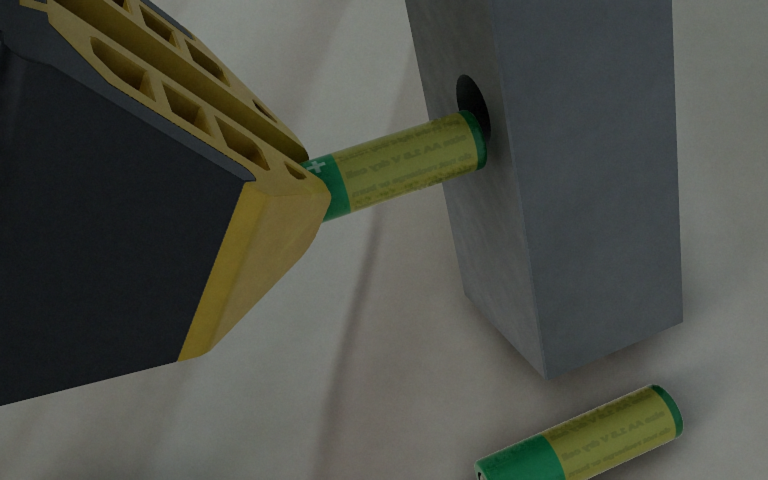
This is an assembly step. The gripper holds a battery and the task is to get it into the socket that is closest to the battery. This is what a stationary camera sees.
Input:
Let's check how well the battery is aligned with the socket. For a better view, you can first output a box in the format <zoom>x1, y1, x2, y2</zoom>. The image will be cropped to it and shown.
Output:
<zoom>220, 0, 540, 320</zoom>
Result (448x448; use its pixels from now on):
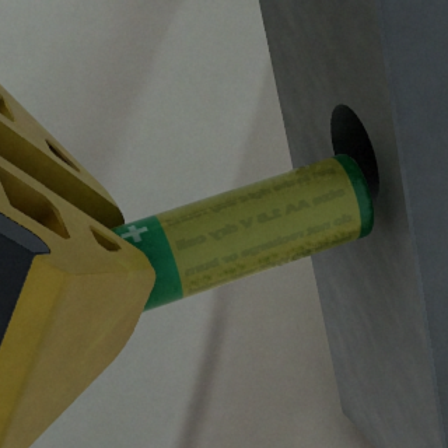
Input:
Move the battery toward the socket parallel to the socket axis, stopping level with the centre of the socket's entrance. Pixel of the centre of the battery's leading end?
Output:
[371, 189]
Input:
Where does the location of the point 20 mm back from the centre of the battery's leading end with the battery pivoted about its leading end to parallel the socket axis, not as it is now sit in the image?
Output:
[243, 233]
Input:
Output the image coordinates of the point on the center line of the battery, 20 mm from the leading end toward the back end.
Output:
[242, 232]
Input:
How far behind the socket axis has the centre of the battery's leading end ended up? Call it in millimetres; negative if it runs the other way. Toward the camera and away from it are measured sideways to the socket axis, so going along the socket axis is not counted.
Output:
-2.7
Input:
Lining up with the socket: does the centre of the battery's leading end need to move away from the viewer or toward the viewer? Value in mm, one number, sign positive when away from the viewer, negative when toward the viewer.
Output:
2.7
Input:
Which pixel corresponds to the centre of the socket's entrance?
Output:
[354, 155]
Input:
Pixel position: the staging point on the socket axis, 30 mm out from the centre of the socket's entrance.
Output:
[180, 214]
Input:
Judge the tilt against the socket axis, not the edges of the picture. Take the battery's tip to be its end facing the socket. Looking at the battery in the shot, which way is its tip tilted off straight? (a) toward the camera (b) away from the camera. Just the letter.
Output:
a
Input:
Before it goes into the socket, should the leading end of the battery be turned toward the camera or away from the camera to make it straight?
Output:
away
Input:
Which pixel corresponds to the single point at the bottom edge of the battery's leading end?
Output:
[372, 234]
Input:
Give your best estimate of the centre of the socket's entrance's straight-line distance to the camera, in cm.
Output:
16.6 cm
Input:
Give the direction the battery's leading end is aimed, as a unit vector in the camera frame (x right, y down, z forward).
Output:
[0.93, -0.33, 0.17]
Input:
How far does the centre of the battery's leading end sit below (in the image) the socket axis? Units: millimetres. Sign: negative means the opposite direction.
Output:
5.9
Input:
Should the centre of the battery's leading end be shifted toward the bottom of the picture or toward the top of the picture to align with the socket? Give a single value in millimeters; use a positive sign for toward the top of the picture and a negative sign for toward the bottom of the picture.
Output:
5.9
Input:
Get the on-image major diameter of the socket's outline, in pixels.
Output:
106 px
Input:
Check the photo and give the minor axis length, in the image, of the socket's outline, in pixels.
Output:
38 px
